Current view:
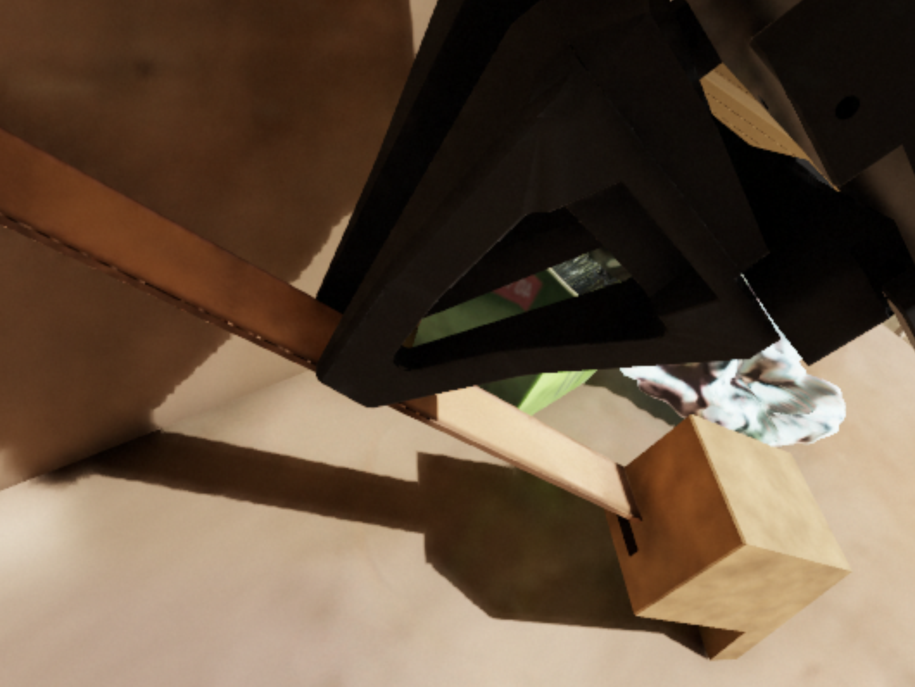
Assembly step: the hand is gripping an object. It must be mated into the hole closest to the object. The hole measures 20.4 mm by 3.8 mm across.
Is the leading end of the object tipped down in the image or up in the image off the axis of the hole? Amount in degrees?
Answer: 6.9° down
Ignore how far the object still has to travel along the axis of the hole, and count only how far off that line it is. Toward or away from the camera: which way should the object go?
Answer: Away from the camera
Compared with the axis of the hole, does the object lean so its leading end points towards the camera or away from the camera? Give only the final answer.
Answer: Away
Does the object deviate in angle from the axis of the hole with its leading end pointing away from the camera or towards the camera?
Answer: Away
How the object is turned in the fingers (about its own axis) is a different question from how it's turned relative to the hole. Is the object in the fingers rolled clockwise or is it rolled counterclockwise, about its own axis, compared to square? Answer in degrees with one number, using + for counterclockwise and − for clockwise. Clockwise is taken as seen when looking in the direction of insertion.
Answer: -1.0
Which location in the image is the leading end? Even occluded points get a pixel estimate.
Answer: (631, 494)
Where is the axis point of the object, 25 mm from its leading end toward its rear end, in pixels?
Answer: (578, 467)
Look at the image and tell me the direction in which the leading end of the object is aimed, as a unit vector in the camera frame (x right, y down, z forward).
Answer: [0.65, 0.44, 0.62]
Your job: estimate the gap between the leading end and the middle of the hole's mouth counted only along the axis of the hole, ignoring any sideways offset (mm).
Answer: 3
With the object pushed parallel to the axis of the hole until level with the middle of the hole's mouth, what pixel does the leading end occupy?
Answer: (639, 496)
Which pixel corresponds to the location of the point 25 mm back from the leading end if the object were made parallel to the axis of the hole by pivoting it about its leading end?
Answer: (567, 476)
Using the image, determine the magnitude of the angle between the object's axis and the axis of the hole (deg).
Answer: 9.9
